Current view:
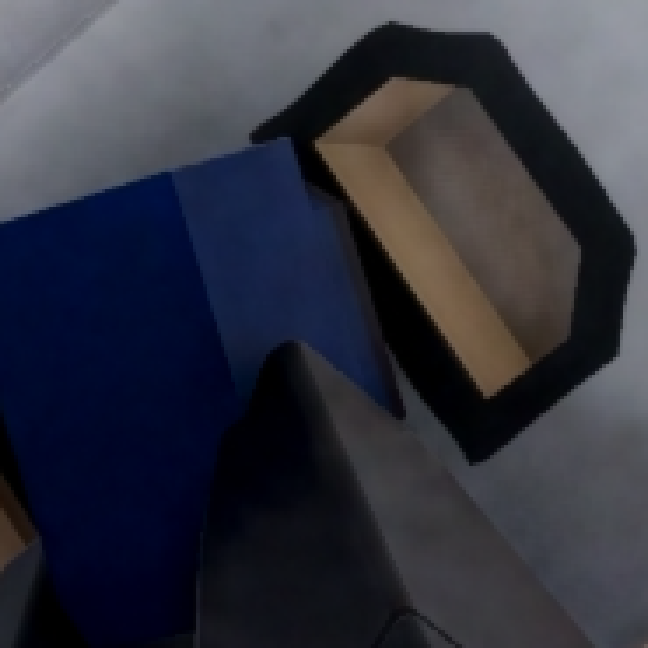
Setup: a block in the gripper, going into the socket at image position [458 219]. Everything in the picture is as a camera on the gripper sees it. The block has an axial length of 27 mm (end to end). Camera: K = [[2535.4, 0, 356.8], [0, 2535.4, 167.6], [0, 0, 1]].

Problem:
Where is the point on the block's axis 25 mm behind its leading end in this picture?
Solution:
(134, 411)

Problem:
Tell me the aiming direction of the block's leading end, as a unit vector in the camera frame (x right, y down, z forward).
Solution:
[0.32, -0.10, 0.94]

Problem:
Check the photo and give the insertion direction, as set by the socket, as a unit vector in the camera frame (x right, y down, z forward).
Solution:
[0.39, 0.01, 0.92]

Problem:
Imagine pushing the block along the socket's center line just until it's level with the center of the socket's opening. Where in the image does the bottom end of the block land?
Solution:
(336, 323)

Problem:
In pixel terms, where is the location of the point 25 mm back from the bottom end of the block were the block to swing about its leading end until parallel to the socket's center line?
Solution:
(97, 350)

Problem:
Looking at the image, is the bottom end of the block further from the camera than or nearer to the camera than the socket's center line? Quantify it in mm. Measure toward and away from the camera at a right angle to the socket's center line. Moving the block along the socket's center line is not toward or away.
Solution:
further, 8.0 mm

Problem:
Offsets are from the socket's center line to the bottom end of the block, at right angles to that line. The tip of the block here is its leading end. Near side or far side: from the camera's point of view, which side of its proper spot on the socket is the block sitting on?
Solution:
Far side

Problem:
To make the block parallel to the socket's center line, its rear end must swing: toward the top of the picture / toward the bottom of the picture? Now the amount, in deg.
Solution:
up, 7°

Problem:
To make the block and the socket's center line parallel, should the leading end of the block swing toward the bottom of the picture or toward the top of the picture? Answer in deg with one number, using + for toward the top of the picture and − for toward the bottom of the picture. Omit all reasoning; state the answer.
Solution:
-7

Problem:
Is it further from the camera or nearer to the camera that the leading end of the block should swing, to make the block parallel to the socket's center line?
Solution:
nearer

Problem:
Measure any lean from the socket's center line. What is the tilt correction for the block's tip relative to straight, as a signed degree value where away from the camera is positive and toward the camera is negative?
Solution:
-4°

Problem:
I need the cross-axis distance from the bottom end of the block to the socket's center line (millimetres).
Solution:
9.7 mm
